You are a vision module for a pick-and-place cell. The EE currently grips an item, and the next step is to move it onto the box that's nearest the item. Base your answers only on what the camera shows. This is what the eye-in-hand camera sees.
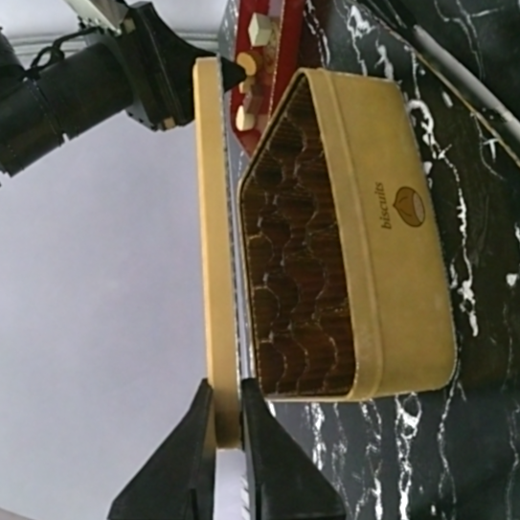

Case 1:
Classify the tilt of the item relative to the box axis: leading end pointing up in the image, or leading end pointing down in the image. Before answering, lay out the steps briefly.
Leading end at (236, 269)
10 mm back along its center line: (219, 270)
If it were straight, that would be at (220, 269)
The difference has a component of 0.5 px down in the image
At about 1.72 px/mm, that's 0.5 / 1.72 = 0.3 mm
Its back end leans asin(0.3 / 10) = 2° that way, so its leading end points up in the image
Answer: Up

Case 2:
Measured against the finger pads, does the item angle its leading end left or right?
Right

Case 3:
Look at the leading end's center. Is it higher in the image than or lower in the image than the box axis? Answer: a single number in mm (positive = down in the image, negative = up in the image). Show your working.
Leading end at (236, 269), box at (278, 258)
Gap along the axis ≈ 33.2 mm
Pushed straight on, it lands at (290, 268)
Its miss has a component of 10.2 px down in the image
Scale that way ≈ 1.61 px/mm
Offset = 10.2 / 1.61 = 6.3 mm
Answer: 6.3

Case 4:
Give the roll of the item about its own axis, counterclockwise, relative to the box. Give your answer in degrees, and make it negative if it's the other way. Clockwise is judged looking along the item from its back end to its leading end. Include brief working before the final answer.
Across its leading end, its midline runs from (227, 126) to (244, 432)
Matched to the box, that would run from (227, 130) to (244, 433)
So it's rolled about 3° clockwise
Answer: -3

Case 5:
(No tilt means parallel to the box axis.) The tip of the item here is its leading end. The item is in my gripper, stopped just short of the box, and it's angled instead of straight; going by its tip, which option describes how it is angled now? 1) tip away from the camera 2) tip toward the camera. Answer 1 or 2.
2

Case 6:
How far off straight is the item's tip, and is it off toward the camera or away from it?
13°, toward the camera

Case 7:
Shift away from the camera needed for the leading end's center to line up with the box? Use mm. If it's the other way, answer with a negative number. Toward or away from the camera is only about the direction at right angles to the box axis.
21.4

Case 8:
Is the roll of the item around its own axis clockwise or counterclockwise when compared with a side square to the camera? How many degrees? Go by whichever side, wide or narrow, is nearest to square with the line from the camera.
12° counterclockwise

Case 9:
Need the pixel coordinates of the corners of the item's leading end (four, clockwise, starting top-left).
(219, 31), (231, 182), (244, 415), (246, 467)

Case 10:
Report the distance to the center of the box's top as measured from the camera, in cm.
30.3 cm

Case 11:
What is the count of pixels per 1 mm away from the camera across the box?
0.5

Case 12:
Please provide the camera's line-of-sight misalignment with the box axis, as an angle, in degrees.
71

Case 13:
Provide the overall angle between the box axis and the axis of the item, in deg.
14
